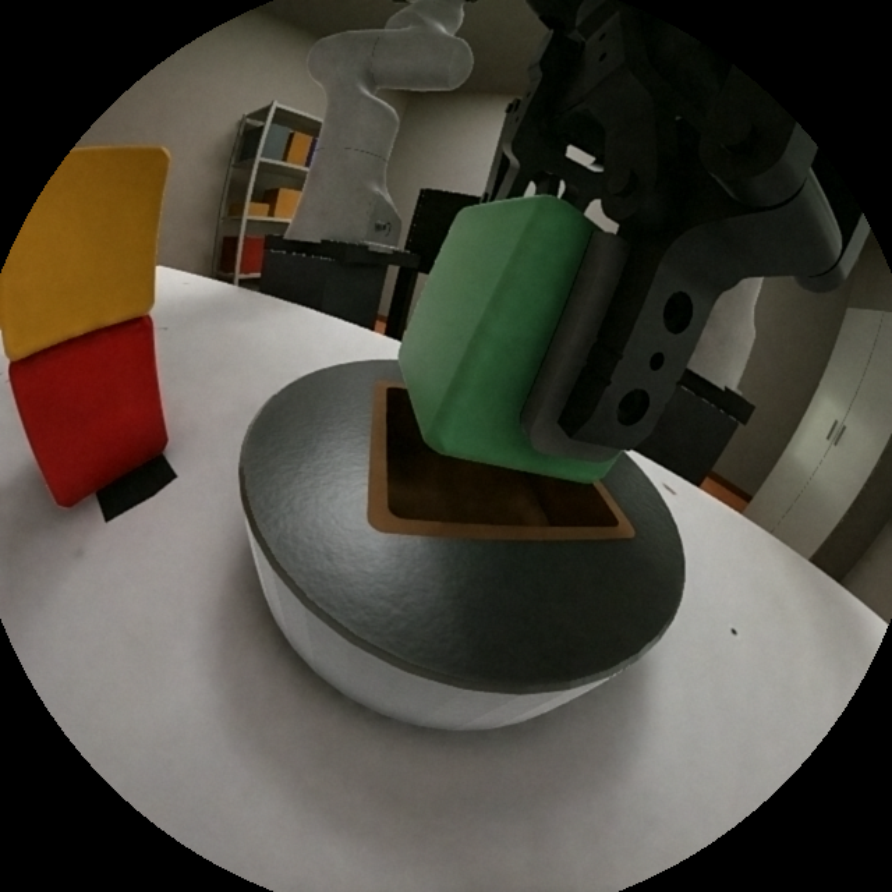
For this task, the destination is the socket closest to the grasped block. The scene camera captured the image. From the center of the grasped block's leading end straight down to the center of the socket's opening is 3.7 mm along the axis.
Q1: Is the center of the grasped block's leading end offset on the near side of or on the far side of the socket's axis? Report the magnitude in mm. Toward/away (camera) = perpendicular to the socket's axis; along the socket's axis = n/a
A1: Far side, 8.1 mm
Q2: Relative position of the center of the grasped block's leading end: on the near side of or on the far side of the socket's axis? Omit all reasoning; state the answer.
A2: Far side
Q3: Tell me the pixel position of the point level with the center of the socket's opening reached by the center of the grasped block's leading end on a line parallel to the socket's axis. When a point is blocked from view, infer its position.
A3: x=485, y=429
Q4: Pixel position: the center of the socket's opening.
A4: x=492, y=447
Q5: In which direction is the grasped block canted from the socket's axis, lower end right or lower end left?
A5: Left
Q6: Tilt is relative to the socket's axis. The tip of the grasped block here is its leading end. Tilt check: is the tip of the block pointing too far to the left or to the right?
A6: left
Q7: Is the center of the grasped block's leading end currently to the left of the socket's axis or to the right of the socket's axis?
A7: Left
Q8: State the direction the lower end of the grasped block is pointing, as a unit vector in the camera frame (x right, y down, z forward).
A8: [-0.40, 0.79, 0.47]
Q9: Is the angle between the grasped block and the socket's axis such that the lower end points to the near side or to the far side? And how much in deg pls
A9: Near side, 4°
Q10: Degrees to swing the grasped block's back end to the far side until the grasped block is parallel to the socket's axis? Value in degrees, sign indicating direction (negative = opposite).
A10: -4
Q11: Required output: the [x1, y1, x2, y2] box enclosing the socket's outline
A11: [386, 385, 622, 526]
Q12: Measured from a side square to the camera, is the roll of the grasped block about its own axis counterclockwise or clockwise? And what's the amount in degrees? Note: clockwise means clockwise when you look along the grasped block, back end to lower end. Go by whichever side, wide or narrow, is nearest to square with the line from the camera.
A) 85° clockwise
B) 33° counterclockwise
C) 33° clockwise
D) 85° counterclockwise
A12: B
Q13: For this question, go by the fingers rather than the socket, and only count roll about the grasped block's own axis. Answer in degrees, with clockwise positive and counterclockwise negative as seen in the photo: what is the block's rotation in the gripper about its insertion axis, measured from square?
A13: -6°
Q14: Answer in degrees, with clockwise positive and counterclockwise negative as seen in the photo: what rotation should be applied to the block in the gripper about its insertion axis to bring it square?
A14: +6°
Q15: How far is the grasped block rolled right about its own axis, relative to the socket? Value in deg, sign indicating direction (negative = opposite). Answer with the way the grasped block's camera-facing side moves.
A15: 5
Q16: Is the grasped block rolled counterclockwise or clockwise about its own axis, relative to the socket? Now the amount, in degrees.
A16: Counterclockwise, 5°
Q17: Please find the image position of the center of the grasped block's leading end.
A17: x=490, y=417
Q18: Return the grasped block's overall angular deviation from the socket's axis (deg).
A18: 8°
